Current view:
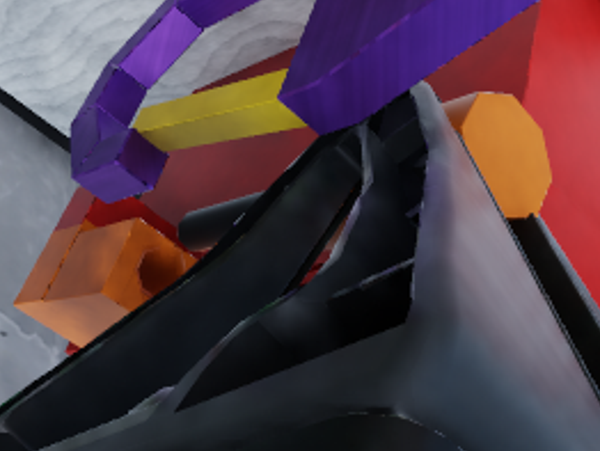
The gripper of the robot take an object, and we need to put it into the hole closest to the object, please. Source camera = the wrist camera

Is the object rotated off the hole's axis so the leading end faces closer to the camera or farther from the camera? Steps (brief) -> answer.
Leading end at (184, 234)
50 mm back along its center line: (355, 191)
If it were straight, that would be at (379, 186)
The difference has a component of 23.3 px closer to the camera
At about 4.5 px/mm, that's 23.3 / 4.5 = 5.2 mm
Its back end leans asin(5.2 / 50) = 6° that way, so its leading end points farther from the camera
So: farther

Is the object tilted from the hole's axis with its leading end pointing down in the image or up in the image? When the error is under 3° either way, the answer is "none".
none

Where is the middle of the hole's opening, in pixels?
(161, 271)

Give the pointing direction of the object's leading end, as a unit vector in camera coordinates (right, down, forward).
[-0.57, 0.31, 0.76]

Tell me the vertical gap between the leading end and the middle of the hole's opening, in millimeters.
10.1 mm

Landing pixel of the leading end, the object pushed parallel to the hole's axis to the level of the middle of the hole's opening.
(155, 241)

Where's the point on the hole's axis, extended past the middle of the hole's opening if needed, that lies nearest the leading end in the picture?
(191, 265)
